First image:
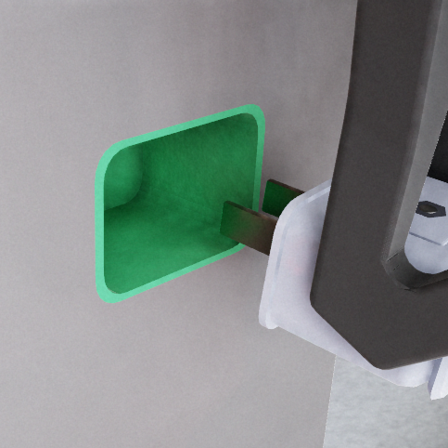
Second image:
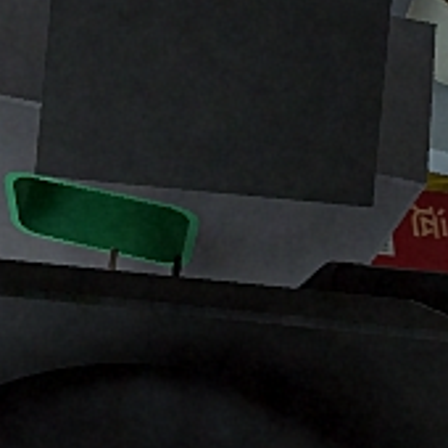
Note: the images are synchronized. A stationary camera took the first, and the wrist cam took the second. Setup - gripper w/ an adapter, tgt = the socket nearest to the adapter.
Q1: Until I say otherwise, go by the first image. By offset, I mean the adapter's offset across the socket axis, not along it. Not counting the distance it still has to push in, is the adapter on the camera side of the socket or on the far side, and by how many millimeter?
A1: On the far side, 10.7 mm.
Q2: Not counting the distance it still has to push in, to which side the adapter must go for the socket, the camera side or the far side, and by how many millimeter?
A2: To the camera side, 10.7 mm.
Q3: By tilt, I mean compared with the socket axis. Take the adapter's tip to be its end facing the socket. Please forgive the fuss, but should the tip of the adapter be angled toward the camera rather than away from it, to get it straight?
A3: No
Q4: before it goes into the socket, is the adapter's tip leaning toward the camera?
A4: yes
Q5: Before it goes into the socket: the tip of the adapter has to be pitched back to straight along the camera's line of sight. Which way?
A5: Away from the lens
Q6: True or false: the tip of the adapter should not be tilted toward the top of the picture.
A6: True
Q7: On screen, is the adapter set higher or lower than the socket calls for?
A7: higher
